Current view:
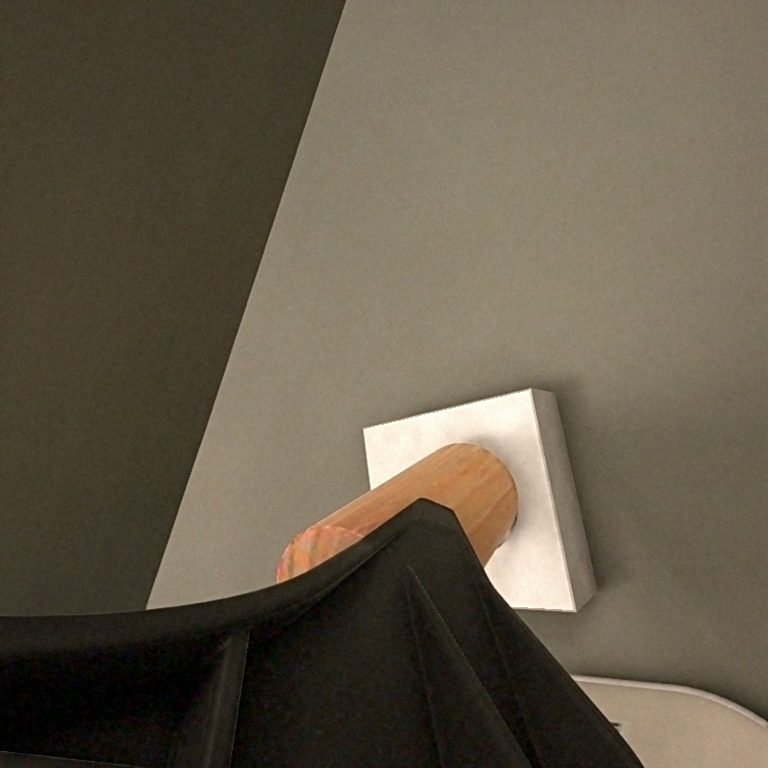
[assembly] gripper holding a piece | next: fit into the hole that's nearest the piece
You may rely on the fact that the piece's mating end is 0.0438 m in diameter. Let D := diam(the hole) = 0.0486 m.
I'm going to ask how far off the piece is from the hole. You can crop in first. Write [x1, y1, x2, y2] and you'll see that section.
[360, 370, 580, 590]
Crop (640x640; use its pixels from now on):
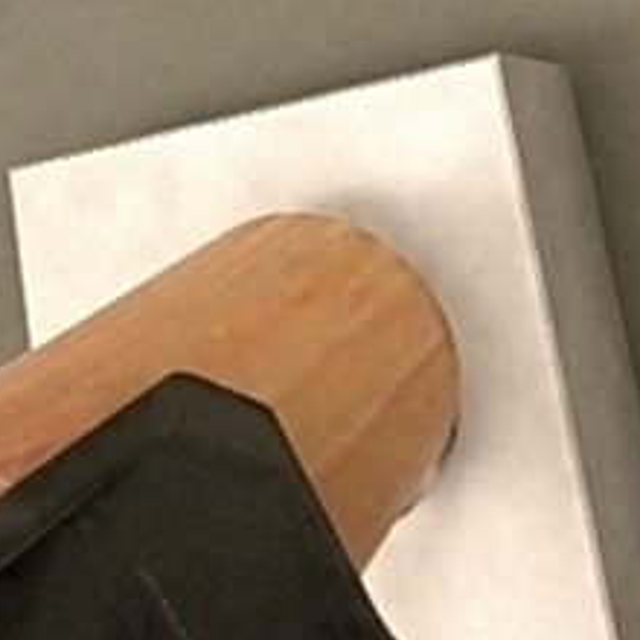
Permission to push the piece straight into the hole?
Not yet. Swing the piece's back end 14 degrees toward the top of the picture and 6 degrees to the far side, pivoting on its leading end. Move the piece 2 mm toward the bottom of the picture and 6 mm to the far side. Then guide it straight in.
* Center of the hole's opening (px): (307, 374)
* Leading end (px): (308, 358)
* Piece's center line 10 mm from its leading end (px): (285, 381)
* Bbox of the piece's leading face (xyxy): [172, 211, 460, 504]
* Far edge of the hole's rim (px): (180, 401)
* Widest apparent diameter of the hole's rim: 330 px
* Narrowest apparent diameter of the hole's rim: 277 px
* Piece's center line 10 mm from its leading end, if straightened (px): (273, 366)
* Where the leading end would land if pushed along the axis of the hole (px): (338, 352)
